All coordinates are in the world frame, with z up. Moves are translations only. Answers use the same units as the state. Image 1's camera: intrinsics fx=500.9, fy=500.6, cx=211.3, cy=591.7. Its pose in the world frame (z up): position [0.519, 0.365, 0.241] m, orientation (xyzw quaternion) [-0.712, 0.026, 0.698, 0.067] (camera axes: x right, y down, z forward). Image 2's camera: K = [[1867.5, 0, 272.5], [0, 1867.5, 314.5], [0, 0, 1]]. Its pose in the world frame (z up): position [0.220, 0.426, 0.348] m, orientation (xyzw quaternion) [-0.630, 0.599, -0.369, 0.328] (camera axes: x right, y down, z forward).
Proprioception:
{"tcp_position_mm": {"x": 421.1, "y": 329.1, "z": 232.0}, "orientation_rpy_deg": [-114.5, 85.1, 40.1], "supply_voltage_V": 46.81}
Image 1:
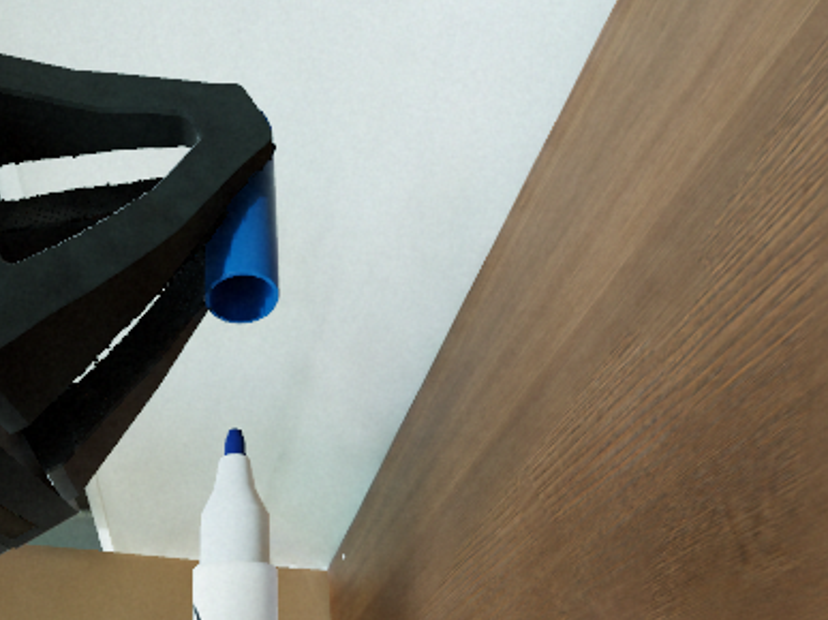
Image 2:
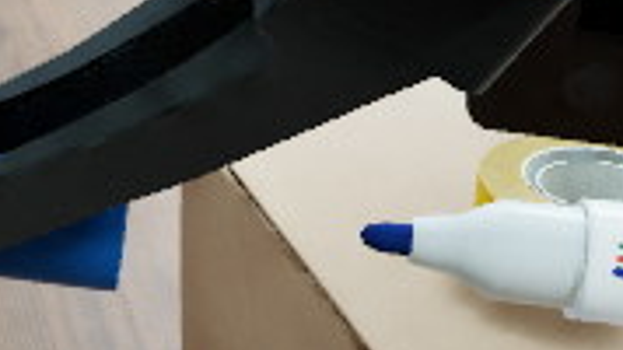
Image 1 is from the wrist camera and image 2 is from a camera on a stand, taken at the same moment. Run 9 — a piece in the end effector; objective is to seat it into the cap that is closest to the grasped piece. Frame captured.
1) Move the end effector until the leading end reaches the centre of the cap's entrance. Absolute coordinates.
{"x": 418.1, "y": 358.5, "z": 231.8}
